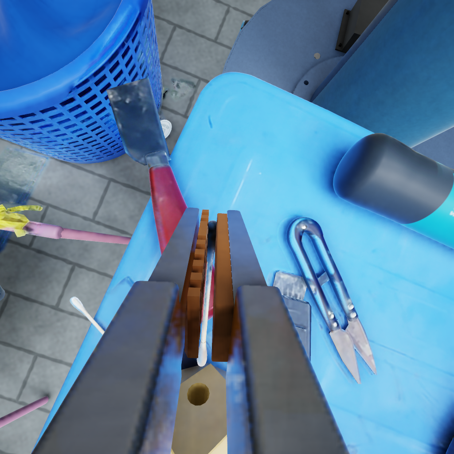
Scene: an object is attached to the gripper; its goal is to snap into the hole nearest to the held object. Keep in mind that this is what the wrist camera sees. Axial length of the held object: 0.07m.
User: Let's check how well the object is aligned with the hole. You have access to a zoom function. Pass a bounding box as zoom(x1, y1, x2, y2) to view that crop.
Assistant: zoom(120, 290, 260, 430)
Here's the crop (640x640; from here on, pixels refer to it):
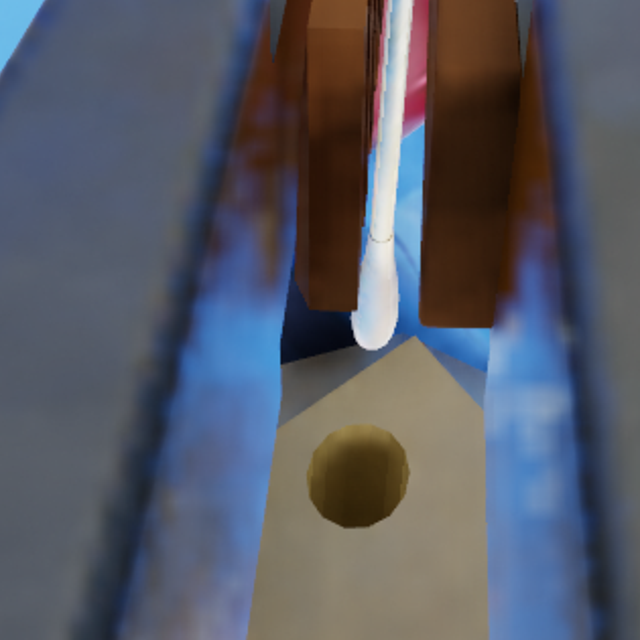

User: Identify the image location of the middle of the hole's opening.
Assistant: (358, 473)

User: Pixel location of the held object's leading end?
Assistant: (372, 338)

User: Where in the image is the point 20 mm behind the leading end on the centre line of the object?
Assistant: (383, 193)

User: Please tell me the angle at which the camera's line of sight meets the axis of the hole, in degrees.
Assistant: 36

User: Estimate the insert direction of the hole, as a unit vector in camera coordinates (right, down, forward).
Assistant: [-0.10, 0.95, 0.30]

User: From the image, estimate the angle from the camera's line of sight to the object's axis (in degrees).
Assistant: 34

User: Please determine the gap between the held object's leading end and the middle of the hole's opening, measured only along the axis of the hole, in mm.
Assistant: 15.9

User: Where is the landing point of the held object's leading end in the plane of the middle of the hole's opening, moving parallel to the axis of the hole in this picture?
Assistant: (362, 457)

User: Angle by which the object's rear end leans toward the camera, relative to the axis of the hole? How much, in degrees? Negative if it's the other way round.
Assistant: 7

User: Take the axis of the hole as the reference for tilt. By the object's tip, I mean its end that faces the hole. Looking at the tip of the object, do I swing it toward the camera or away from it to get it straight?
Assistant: Toward

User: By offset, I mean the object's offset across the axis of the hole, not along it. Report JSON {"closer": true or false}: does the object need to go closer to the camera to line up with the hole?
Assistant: {"closer": true}

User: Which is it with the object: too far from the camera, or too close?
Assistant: Too far from the camera, 1.7 mm.

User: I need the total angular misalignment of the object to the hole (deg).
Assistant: 7
